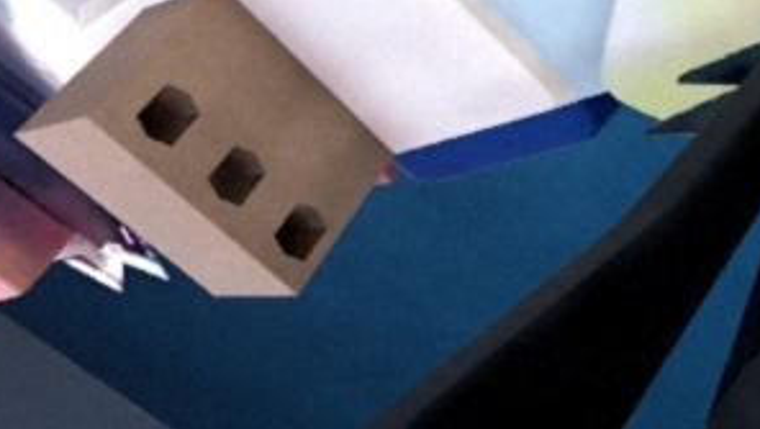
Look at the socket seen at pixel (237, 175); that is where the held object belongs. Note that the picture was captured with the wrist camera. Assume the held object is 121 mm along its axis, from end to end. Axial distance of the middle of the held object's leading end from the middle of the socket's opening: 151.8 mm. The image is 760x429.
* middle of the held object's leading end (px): [664, 104]
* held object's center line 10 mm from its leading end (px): [709, 97]
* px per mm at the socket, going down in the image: 4.2
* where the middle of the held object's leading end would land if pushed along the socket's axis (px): [163, 177]
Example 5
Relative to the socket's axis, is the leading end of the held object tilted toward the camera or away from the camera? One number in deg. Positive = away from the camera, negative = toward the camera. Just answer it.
12
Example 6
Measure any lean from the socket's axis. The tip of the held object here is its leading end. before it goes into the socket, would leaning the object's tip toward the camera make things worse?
no
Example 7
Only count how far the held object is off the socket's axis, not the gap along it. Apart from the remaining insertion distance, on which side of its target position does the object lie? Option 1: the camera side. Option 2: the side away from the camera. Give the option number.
1
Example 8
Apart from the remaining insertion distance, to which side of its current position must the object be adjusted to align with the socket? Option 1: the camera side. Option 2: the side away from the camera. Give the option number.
2
